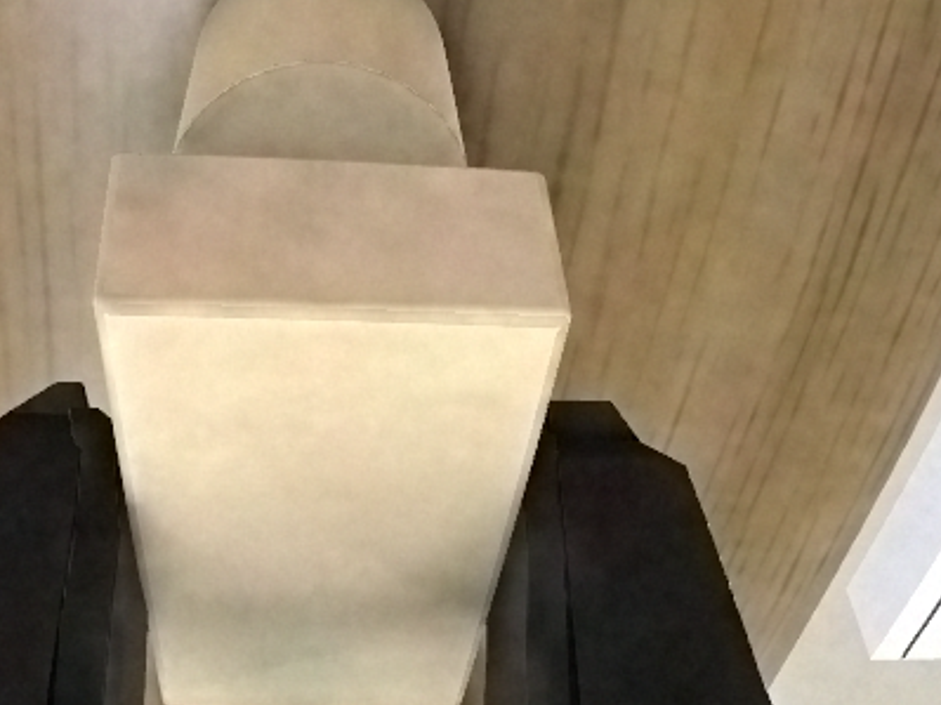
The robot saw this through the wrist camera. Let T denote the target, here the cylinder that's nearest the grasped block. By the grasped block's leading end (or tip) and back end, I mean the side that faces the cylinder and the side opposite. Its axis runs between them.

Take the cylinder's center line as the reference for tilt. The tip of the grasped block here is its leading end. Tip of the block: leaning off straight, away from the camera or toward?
Toward
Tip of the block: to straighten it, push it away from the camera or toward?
Away
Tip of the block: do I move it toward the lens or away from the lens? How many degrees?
Away from the lens, 10.5°
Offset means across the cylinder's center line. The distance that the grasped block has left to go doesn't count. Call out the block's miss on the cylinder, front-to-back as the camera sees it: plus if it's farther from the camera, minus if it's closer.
+10.1 mm
